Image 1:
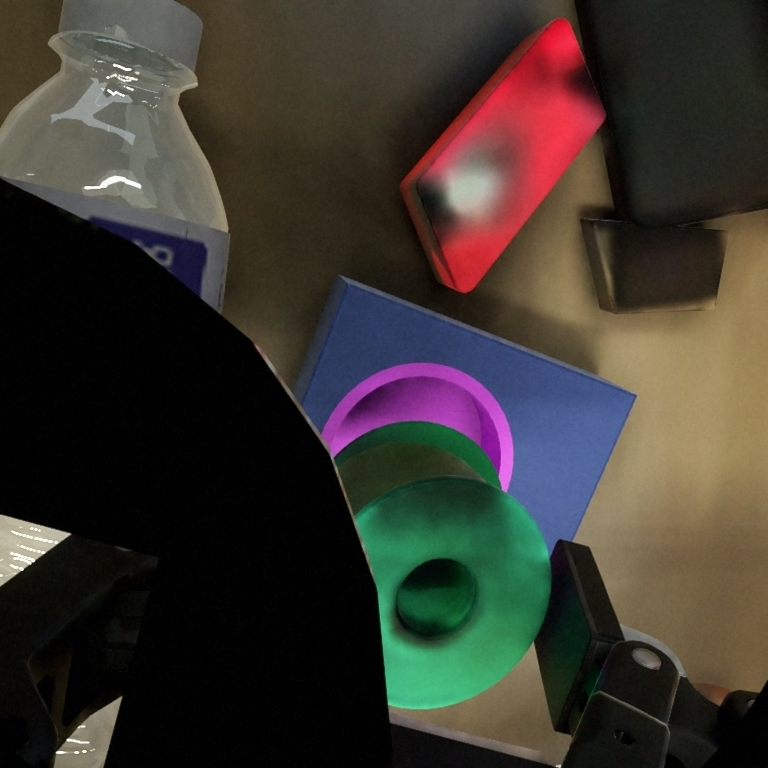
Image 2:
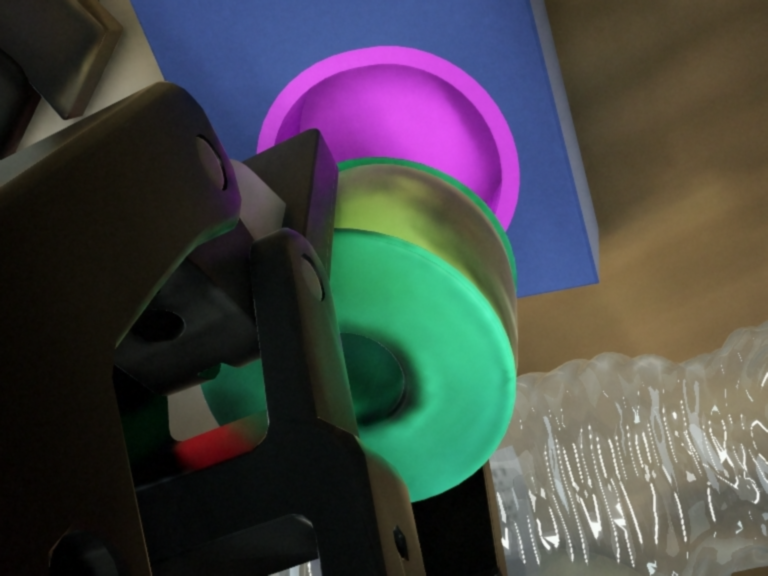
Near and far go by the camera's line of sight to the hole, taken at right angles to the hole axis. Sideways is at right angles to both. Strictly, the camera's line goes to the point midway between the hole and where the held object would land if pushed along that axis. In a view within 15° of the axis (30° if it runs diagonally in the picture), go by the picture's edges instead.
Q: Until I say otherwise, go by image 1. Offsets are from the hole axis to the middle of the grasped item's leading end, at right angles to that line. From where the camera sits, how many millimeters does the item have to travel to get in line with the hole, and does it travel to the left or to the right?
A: 8.5 mm, to the right
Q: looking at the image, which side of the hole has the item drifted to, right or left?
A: left
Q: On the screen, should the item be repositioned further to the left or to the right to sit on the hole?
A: It should be repositioned further to the right.
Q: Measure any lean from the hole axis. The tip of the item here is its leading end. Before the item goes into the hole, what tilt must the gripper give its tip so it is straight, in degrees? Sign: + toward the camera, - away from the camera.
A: -4.2°
